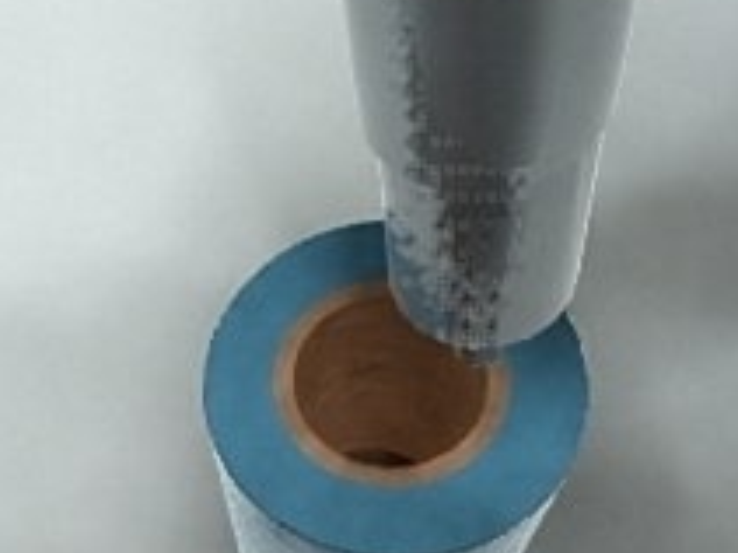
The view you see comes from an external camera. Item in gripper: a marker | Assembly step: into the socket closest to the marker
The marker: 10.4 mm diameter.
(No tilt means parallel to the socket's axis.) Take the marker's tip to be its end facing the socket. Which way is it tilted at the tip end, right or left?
right
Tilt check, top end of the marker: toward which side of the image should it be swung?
Right
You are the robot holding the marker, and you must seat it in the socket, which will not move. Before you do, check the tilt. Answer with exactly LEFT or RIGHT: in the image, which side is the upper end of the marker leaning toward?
LEFT
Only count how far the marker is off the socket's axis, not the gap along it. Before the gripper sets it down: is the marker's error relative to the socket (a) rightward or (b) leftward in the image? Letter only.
a
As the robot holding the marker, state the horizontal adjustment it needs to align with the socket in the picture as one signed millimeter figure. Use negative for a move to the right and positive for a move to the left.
+4.9 mm
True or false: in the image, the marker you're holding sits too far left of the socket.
False
